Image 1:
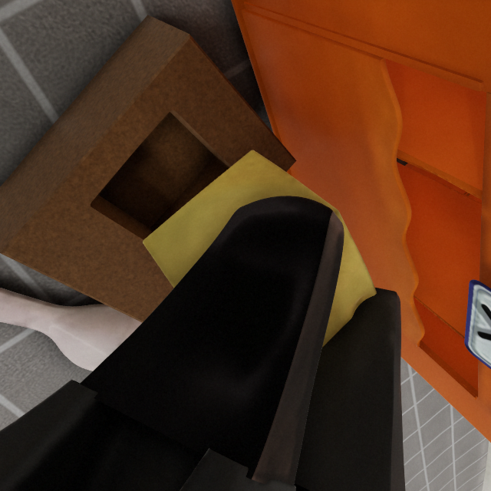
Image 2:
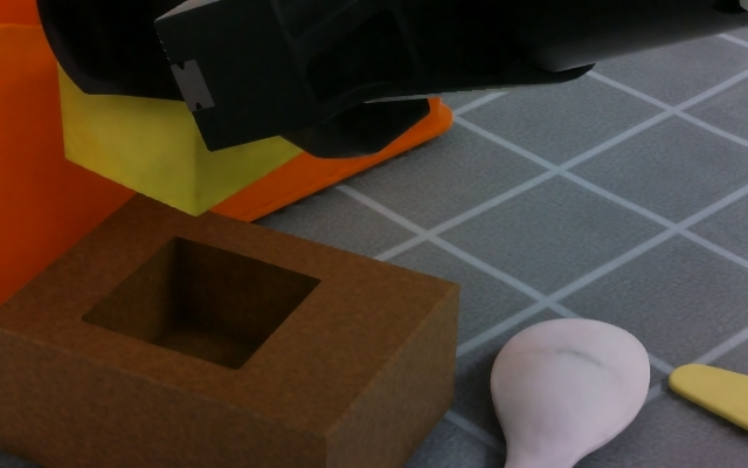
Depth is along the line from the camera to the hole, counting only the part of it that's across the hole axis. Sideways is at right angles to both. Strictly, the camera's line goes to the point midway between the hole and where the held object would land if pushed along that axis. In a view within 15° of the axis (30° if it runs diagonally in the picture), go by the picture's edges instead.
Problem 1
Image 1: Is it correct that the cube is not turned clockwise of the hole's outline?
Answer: No
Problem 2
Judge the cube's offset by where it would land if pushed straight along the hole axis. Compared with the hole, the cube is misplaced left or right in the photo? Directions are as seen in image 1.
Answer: Right
